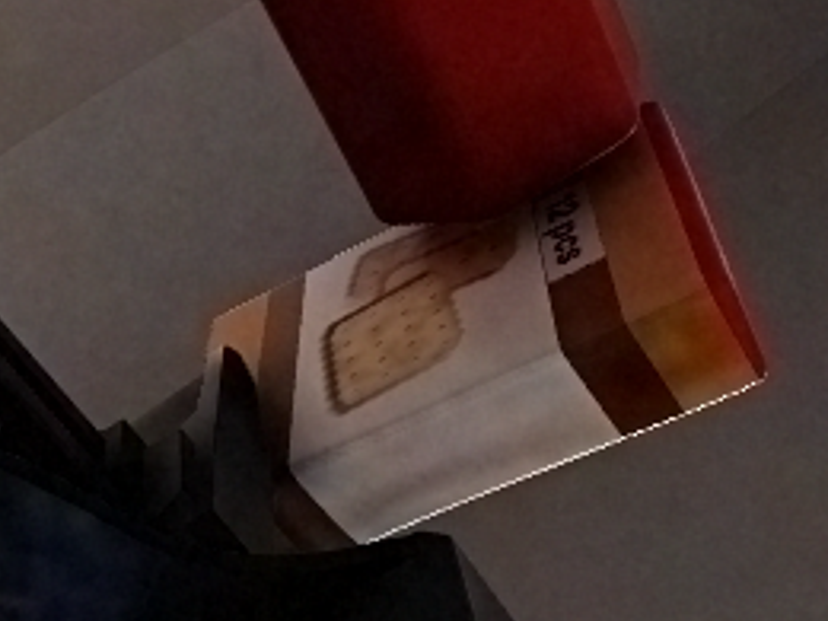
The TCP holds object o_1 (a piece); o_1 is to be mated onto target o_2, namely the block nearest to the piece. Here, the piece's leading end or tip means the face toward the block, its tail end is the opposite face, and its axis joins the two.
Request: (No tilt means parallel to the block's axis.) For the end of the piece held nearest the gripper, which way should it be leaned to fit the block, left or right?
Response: left

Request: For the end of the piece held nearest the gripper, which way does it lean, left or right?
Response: right

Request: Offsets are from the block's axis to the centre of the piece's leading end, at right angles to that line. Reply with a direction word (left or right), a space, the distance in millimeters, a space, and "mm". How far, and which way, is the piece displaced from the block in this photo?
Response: left 21.0 mm

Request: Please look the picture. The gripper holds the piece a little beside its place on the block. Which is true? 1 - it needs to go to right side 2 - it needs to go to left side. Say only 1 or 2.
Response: 1

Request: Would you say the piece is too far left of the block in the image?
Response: Yes

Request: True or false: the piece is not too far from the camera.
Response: True
